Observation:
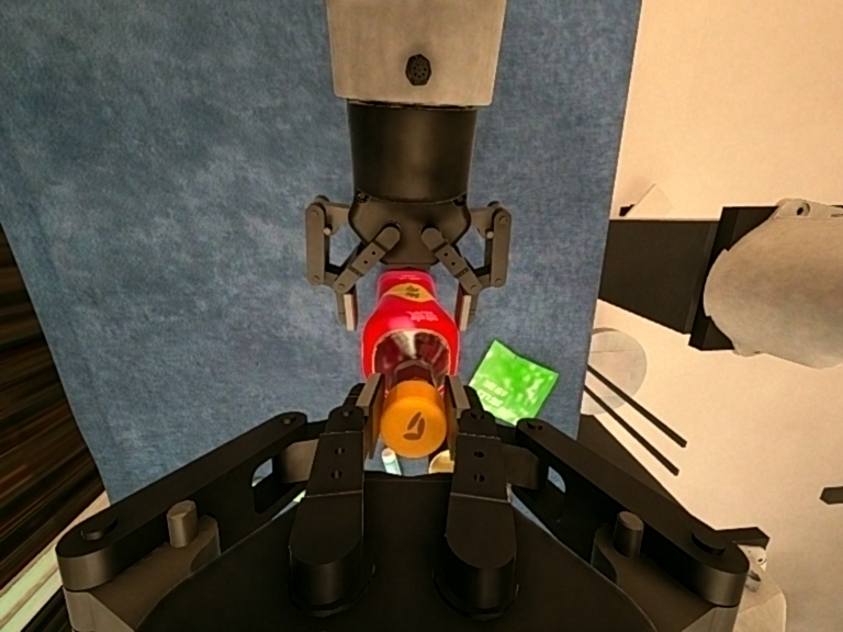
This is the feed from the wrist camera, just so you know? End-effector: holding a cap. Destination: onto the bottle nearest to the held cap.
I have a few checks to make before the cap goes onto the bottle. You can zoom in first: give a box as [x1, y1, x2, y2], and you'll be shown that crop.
[370, 330, 480, 440]
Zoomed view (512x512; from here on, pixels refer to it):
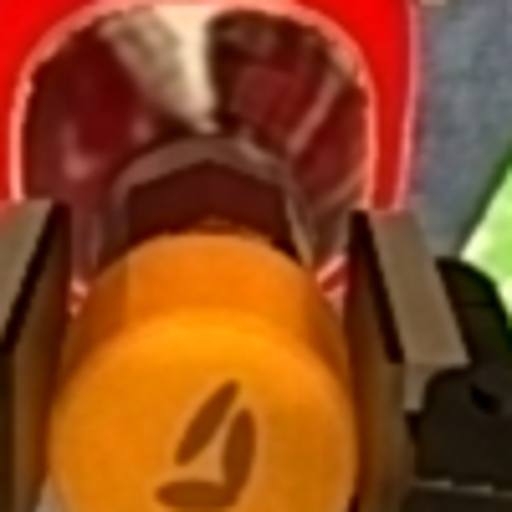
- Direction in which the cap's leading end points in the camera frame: [-0.01, -0.21, 0.98]
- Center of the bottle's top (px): [210, 321]
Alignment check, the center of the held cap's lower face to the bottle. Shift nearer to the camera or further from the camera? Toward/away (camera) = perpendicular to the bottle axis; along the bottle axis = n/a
Nearer
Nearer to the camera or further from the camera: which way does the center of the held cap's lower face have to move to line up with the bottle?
Nearer
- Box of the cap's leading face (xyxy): [61, 232, 347, 495]
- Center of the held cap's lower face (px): [205, 366]
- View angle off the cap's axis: 28°
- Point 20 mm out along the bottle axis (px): [221, 435]
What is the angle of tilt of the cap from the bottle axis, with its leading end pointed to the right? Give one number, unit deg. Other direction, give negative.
+3
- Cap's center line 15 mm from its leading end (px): [203, 443]
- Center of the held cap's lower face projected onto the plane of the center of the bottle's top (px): [203, 342]
